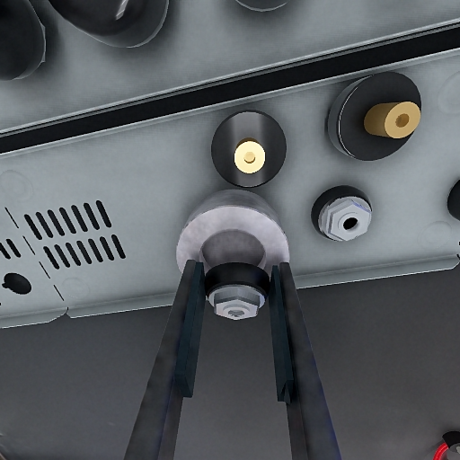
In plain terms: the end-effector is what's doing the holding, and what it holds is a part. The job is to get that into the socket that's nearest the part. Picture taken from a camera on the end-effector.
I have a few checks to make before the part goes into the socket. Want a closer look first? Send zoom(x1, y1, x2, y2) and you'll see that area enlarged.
zoom(170, 210, 330, 370)
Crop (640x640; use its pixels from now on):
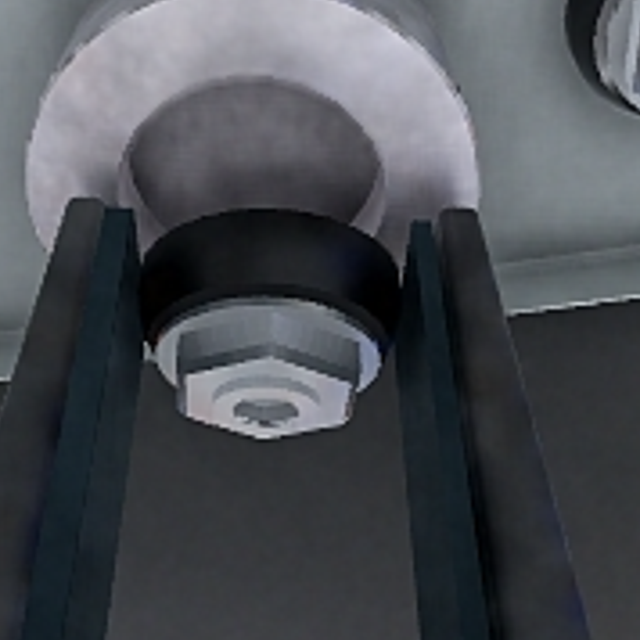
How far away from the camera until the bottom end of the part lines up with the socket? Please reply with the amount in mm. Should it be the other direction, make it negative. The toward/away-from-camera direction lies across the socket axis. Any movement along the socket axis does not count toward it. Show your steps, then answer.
Leading end at (269, 284), socket at (250, 196)
Gap along the axis ≈ 8.7 mm
Pushed straight in, it lands at (270, 240)
Its miss has a component of 42.8 px further from the camera
Scale that way ≈ 6.98 px/mm
Offset = 42.8 / 6.98 = 6.1 mm
=> -6.1
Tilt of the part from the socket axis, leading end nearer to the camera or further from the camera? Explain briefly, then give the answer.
If it were straight, the part would be seen about 37° from end-on
It's seen about 59° from end-on
Its tail end leans 59 - 37 = 22° further from the camera, so its leading end points nearer to the camera
=> nearer
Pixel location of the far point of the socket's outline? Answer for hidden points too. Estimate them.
(246, 304)
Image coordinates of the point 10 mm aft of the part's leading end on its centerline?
(267, 366)
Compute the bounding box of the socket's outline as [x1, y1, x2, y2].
[117, 76, 384, 303]
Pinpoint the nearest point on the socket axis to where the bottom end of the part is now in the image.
(247, 239)
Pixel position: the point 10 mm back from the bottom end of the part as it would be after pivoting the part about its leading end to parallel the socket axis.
(267, 344)
